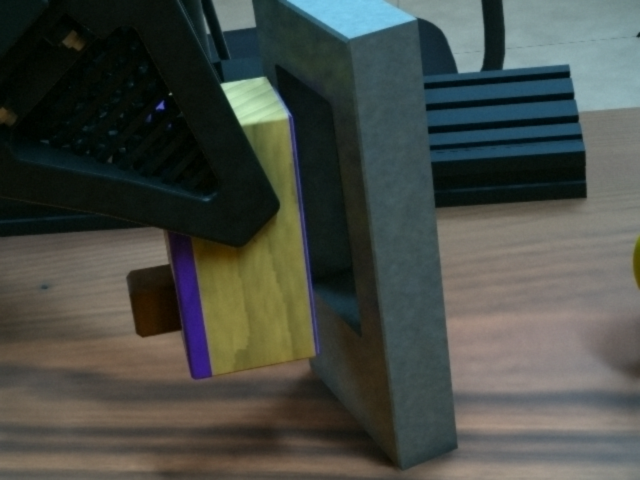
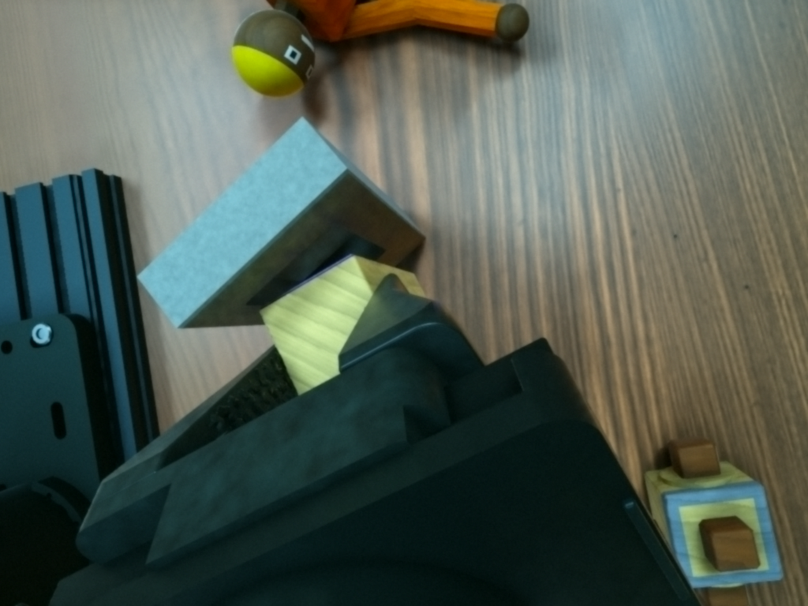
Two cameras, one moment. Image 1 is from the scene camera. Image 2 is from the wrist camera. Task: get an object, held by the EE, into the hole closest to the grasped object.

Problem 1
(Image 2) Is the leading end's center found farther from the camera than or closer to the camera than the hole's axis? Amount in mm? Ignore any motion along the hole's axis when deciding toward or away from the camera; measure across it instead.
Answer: farther, 0.4 mm
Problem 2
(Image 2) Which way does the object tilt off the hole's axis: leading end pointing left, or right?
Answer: right
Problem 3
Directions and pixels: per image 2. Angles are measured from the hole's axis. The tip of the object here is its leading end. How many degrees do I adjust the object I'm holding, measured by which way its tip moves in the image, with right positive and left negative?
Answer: -13°
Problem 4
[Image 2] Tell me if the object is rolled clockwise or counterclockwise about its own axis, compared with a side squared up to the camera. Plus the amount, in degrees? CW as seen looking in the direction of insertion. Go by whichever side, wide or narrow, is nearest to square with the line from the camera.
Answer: counterclockwise, 17 degrees
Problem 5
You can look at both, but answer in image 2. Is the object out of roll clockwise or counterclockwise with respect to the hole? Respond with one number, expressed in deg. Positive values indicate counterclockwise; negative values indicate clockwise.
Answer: 3
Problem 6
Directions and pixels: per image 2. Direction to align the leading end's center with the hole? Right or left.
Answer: left
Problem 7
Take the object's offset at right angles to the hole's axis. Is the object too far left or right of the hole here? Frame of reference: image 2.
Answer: right
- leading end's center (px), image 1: (294, 216)
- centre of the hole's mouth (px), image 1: (318, 201)
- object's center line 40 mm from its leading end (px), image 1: (132, 244)
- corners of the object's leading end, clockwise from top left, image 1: (269, 74), (293, 114), (320, 358), (296, 301)
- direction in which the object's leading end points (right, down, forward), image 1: [0.97, -0.17, 0.14]
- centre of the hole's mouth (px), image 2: (327, 273)
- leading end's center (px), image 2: (346, 287)
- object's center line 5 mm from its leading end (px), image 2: (353, 301)
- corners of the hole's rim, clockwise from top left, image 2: (243, 305), (332, 222), (387, 250), (323, 307)
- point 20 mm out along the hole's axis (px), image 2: (366, 320)
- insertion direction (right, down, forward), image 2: [-0.64, -0.76, 0.14]
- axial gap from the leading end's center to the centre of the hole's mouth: 7.5 mm
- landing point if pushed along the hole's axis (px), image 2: (332, 269)
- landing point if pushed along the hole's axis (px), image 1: (322, 207)
